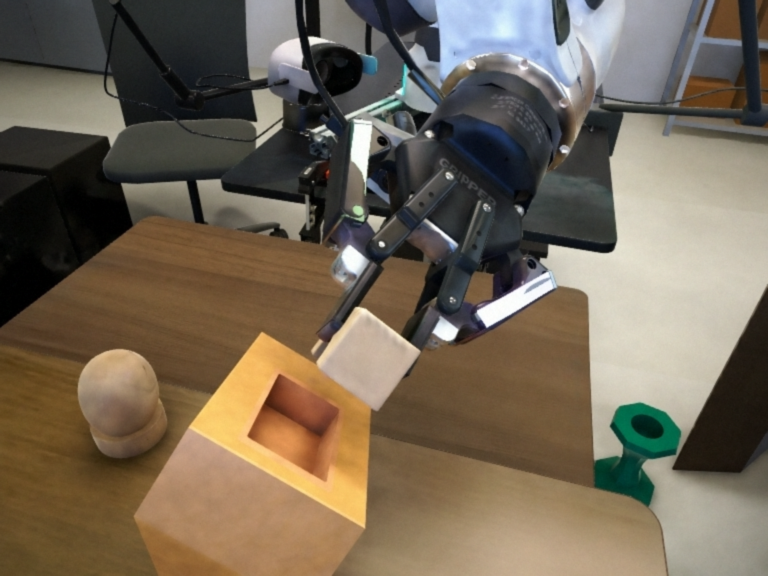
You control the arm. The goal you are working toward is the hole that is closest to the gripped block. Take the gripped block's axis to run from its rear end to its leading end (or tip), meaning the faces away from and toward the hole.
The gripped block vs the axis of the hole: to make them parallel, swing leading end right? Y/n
yes

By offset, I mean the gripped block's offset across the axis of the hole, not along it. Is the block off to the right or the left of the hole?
It's off to the right.

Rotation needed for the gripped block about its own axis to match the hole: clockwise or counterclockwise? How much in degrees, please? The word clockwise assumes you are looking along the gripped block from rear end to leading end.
1° clockwise

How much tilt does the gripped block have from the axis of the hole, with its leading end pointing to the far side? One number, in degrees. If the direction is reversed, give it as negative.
-16

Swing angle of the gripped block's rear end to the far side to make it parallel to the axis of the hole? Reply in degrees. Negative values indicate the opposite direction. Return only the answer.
-16

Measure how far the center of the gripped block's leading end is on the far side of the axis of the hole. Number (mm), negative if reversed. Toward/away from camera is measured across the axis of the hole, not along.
10.8

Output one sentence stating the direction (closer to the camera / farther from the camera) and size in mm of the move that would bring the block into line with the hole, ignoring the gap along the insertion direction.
Move it 10.8 mm closer to the camera.

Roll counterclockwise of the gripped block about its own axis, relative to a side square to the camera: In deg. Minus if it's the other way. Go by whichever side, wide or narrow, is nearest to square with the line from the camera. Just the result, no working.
10

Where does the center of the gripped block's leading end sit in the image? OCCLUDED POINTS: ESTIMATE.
(339, 378)

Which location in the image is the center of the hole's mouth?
(299, 420)

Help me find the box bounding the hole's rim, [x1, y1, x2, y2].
[246, 373, 339, 482]

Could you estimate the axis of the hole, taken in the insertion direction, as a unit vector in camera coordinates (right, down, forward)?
[-0.54, 0.82, 0.16]

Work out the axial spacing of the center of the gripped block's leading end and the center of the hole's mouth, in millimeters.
21.7

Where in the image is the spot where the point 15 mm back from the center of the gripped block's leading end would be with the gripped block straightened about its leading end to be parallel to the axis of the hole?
(358, 350)

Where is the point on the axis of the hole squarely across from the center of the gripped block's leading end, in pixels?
(326, 380)

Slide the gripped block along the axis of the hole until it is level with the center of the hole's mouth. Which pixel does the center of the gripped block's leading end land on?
(314, 417)
